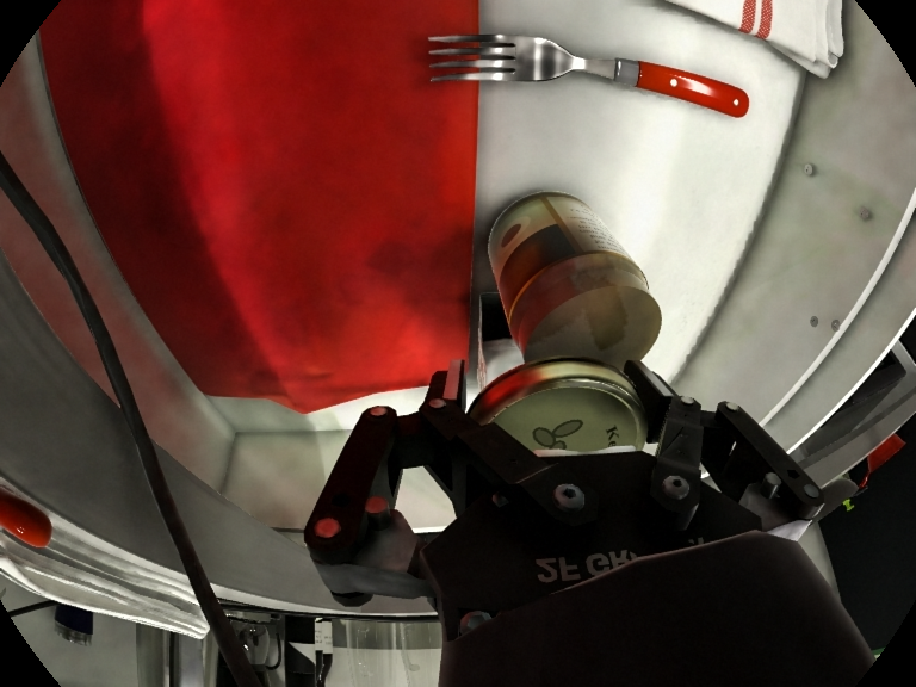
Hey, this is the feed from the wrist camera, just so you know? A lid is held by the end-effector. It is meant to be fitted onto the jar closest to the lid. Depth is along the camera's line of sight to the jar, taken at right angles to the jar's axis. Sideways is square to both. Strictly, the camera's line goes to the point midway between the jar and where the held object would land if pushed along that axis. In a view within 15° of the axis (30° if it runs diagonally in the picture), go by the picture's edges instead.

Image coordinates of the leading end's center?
(554, 434)
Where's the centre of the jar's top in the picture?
(596, 345)
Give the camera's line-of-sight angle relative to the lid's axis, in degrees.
45°
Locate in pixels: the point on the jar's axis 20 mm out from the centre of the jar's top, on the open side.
(611, 380)
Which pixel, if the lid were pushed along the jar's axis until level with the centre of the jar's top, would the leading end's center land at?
(536, 370)
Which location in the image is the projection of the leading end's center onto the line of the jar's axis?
(623, 407)
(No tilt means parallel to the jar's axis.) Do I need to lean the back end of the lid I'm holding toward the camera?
No.
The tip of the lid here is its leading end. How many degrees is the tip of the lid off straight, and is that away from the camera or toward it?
19°, away from the camera
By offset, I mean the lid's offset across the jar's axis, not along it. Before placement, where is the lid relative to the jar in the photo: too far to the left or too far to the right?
It's too far to the left.
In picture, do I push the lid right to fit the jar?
Yes
